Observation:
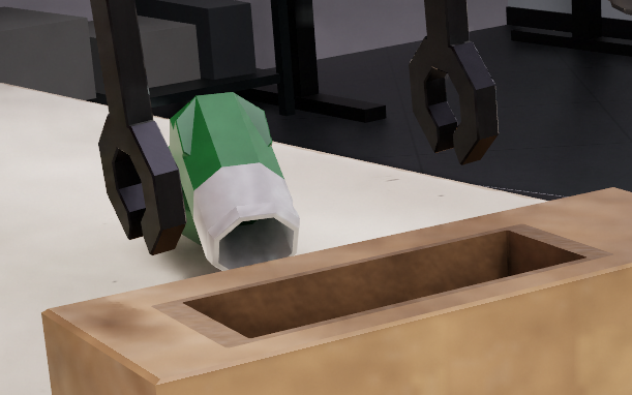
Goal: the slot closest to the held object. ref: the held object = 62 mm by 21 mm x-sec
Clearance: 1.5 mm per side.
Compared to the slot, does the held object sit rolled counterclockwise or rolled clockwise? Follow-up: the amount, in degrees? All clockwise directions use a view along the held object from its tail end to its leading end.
clockwise, 1°
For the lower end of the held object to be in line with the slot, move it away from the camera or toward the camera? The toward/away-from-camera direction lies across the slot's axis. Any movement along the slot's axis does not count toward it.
toward
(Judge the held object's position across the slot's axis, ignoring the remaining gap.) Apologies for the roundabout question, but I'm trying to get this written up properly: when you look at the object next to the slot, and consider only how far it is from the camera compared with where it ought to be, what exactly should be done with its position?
Move it closer to the camera
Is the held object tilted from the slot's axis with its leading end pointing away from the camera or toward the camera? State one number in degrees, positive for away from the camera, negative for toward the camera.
7
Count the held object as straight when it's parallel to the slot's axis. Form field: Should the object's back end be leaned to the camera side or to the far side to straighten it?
The back end should be leaned 7° to the far side.
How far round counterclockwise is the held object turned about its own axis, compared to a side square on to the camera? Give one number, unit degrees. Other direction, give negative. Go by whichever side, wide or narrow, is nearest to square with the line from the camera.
27
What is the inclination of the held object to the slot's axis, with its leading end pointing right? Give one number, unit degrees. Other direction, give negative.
2
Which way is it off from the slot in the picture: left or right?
Left
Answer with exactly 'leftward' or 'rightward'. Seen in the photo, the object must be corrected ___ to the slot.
rightward
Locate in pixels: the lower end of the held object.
(312, 198)
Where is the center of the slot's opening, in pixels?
(390, 279)
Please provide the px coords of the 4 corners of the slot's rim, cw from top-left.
(181, 302), (507, 229), (587, 257), (249, 338)
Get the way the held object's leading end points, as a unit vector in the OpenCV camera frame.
[0.06, 0.90, 0.43]
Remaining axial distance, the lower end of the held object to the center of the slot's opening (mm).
14.1 mm
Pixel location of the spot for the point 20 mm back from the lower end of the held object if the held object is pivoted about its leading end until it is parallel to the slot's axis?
(303, 78)
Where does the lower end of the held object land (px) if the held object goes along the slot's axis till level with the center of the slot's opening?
(318, 279)
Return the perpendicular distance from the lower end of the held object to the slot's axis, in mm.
12.3 mm
